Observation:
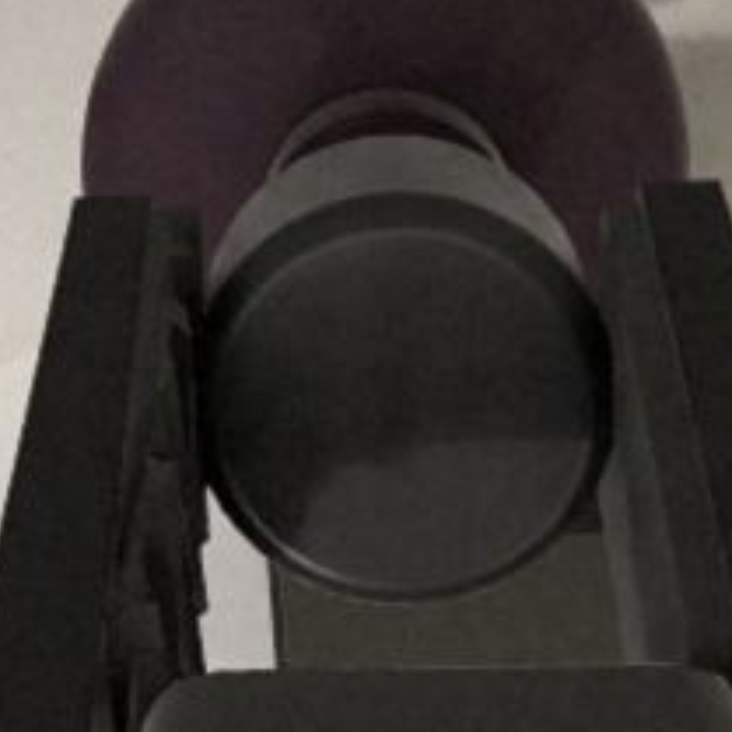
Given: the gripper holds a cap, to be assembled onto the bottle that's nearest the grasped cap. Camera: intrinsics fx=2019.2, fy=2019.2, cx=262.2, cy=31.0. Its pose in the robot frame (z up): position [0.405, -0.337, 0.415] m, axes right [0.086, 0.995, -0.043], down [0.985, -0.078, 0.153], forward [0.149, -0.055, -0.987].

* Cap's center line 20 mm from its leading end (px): (401, 397)
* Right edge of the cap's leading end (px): (587, 323)
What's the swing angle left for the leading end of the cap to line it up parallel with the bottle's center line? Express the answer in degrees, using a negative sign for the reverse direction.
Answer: 0
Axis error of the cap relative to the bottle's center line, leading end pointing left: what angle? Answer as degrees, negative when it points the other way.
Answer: 0
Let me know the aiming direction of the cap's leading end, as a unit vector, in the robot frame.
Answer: [-0.01, 0.00, -1.00]
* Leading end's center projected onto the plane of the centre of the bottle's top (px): (390, 258)
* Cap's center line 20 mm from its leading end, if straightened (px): (400, 395)
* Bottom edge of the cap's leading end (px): (393, 502)
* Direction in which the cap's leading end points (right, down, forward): [0.04, -0.16, 0.99]
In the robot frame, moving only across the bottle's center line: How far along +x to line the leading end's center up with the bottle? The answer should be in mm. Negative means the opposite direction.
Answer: -2
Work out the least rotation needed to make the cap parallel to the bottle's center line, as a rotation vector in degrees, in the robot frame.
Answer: [0, 0, 0]
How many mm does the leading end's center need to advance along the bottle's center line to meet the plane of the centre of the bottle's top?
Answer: Can't tell exactly from nearly end-on: about 14 to 35 mm. A look from the side would settle it.
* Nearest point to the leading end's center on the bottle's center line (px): (394, 299)
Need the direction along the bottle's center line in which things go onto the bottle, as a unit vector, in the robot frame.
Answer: [0.00, 0.00, -1.00]
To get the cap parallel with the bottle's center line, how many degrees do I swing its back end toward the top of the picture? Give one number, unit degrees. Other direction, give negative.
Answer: 0
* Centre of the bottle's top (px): (389, 238)
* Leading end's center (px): (395, 321)
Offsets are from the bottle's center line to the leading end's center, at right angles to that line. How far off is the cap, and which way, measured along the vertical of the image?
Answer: 2 mm toward the bottom
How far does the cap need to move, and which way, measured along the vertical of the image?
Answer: 2 mm toward the top
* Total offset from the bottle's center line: 2 mm
